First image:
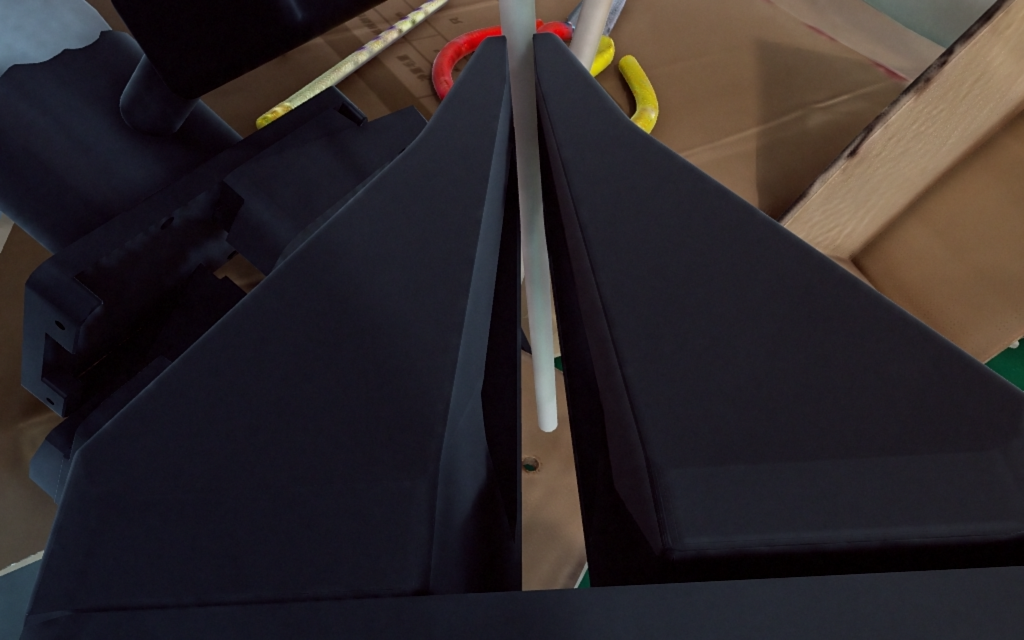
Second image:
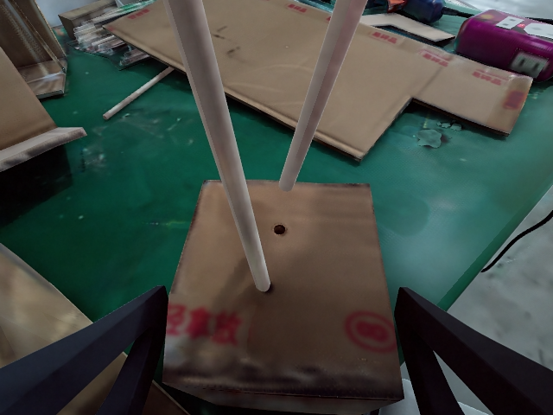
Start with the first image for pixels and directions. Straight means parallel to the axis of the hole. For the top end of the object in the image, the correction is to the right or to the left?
right
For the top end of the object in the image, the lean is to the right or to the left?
left
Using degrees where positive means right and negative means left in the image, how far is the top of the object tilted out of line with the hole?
-12.4°
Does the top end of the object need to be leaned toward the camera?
No
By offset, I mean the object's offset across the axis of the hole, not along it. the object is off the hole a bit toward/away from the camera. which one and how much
toward, 2.4 mm
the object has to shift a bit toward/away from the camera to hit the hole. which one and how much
away, 2.4 mm
